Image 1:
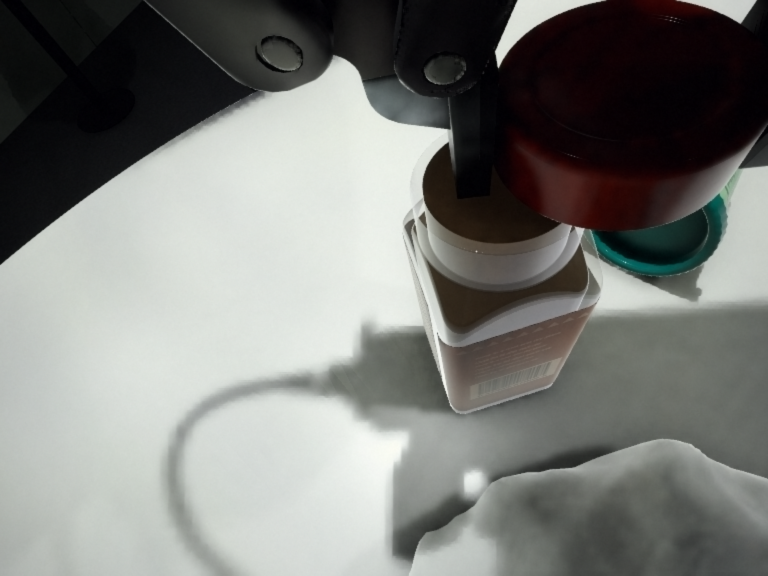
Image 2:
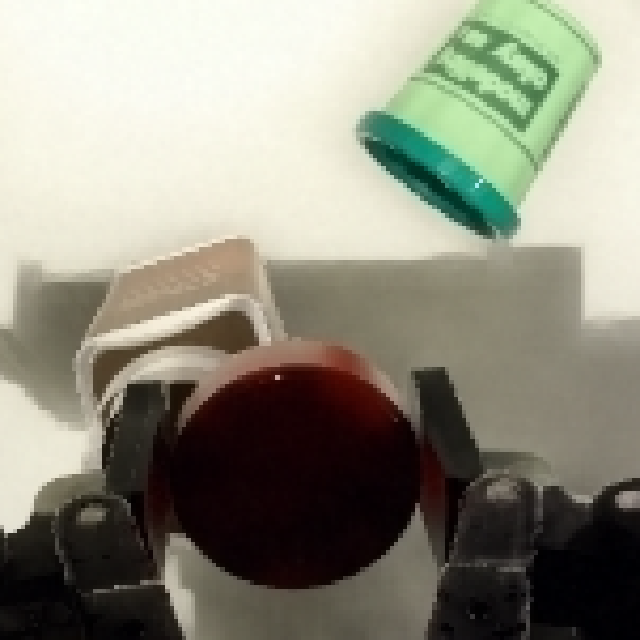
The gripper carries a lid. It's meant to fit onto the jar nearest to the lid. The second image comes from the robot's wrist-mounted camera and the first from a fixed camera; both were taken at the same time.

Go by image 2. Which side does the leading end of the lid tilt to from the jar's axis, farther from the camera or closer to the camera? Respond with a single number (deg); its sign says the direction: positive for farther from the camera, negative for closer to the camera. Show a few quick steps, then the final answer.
Leading end at (293, 451)
10 mm back along its center line: (295, 473)
If it were straight, that would be at (296, 472)
The difference has a component of 1.0 px farther from the camera
At about 5.16 px/mm, that's 1.0 / 5.16 = 0.2 mm
Its rear end leans asin(0.2 / 10) = 1° that way, so its leading end points closer to the camera
Answer: -1

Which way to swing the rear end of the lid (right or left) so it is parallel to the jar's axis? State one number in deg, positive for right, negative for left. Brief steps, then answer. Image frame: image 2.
Leading end at (293, 451)
10 mm back along its center line: (295, 473)
If it were straight, that would be at (296, 472)
The difference has a component of 0.8 px left
At about 5.68 px/mm, that's 0.8 / 5.68 = 0.1 mm
Its rear end leans asin(0.1 / 10) = 1° that way, so its leading end points right
Answer: +1

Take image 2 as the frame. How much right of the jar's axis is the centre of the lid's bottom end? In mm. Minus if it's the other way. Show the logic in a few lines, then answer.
Leading end at (293, 451), jar at (185, 461)
Gap along the axis ≈ 4.3 mm
Pushed straight on, it lands at (292, 442)
Its miss has a component of 106.9 px right
Scale that way ≈ 5.28 px/mm
Offset = 106.9 / 5.28 = 20.2 mm
Answer: +20.2

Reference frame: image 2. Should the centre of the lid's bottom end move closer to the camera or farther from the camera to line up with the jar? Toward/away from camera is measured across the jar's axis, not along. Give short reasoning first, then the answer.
Image 2: leading end at (293, 451), jar at (185, 461)
Image 1: leading end at (605, 139), jar at (500, 178)
Let g be the gap along the axis, d the offset away from image 2's camera, and s the offset to the right in image 2
s ≈ 20.3 mm
In image 2 it looks -4.5 mm out along the axis: 0.39 g + 0.91 d - 0.12 s = -4.5
In image 1 it looks 7.7 mm out along the axis: 0.67 g - 0.74 d + 0.08 s = 7.7
Solving: g = 4.5 mm, d = -4.2 mm
Answer: Farther

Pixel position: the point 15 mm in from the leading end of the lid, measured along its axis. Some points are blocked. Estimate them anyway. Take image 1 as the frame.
(627, 73)

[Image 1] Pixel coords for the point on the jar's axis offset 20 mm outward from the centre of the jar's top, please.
(506, 97)

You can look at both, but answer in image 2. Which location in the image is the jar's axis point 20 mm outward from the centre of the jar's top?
(179, 505)

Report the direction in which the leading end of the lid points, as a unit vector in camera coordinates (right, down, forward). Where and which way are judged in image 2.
[-0.02, -0.10, 1.00]

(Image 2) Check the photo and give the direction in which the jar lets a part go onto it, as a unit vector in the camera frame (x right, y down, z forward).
[-0.03, -0.08, 1.00]

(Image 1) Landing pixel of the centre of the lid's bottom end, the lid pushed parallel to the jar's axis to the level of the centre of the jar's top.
(600, 156)

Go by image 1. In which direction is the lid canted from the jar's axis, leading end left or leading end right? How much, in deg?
Right, 1°

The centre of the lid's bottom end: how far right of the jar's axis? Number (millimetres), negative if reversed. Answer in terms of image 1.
+18.6

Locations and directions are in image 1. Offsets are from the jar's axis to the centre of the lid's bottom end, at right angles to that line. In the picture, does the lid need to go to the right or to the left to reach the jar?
It needs to go to the left.

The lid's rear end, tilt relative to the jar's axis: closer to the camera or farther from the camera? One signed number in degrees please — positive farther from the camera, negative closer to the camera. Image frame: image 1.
-1
